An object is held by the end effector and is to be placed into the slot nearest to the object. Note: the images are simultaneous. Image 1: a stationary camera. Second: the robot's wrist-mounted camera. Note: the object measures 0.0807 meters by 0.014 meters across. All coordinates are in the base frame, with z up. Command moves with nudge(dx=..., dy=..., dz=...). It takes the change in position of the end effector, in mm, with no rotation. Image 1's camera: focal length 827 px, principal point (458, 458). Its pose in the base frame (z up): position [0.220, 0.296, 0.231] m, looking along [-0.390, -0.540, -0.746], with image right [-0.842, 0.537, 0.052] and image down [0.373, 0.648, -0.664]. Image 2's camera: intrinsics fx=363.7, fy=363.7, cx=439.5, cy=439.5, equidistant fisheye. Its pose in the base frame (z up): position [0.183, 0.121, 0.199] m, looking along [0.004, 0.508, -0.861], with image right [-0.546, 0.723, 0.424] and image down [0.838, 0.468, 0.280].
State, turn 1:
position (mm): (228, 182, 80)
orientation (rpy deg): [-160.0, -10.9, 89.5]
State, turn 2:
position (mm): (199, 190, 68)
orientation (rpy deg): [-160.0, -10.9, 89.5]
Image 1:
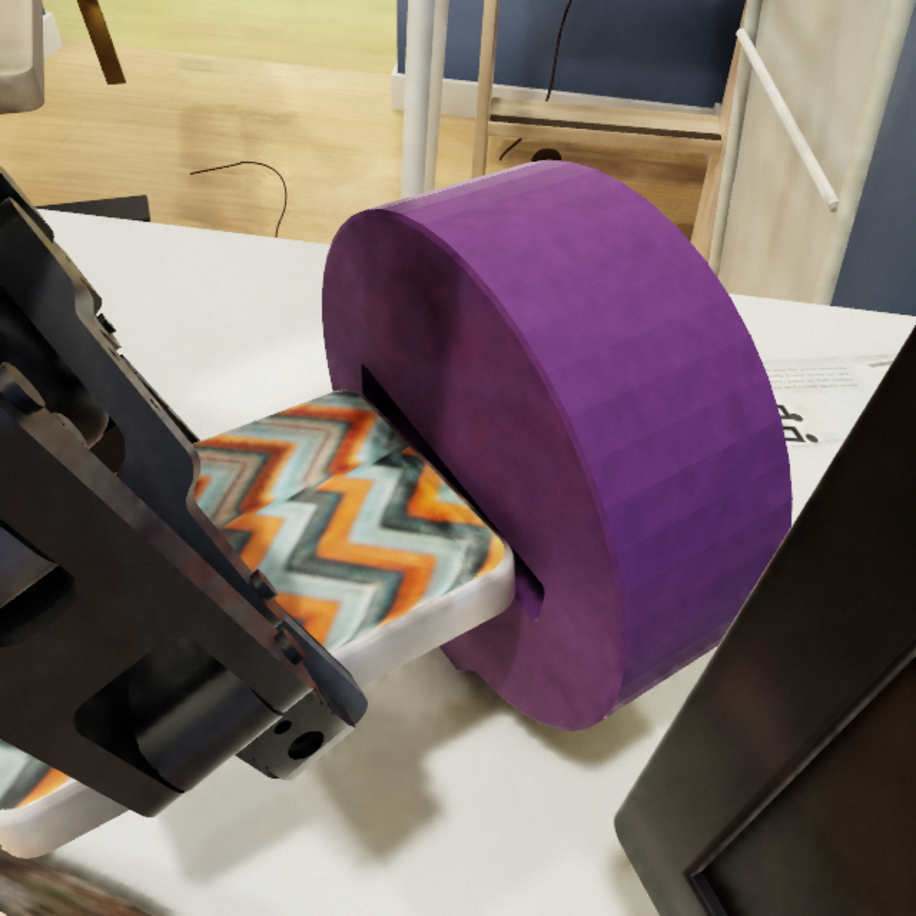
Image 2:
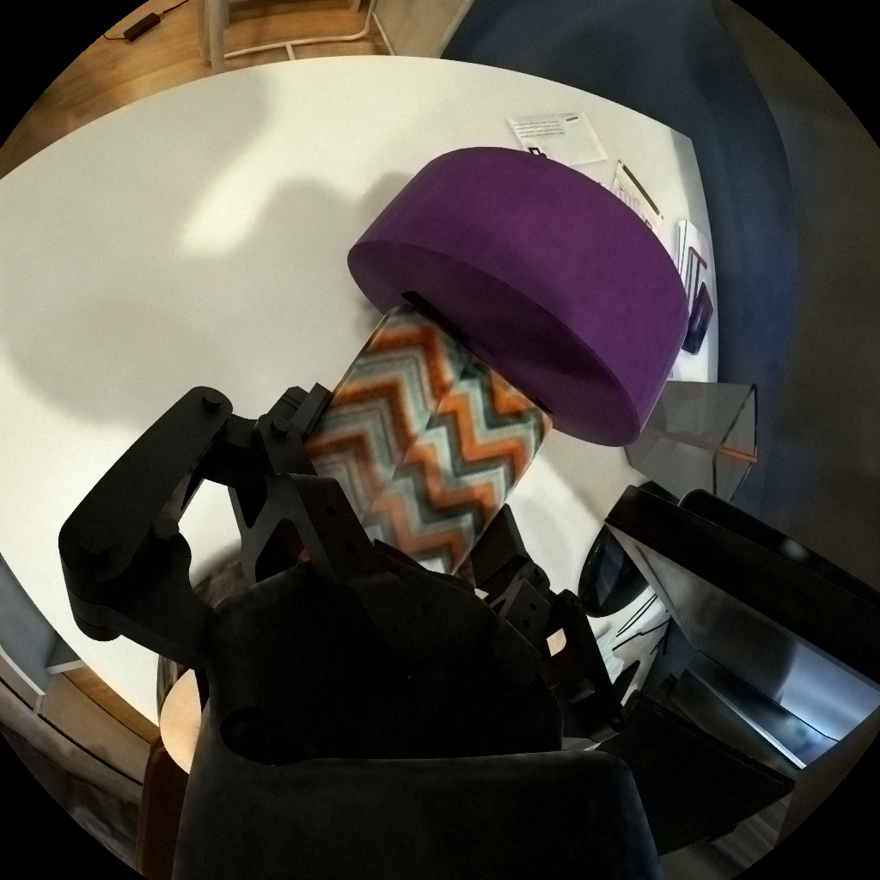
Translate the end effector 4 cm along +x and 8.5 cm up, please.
nudge(dx=40, dy=0, dz=85)
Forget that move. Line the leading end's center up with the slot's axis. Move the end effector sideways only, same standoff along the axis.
nudge(dx=0, dy=1, dz=-2)
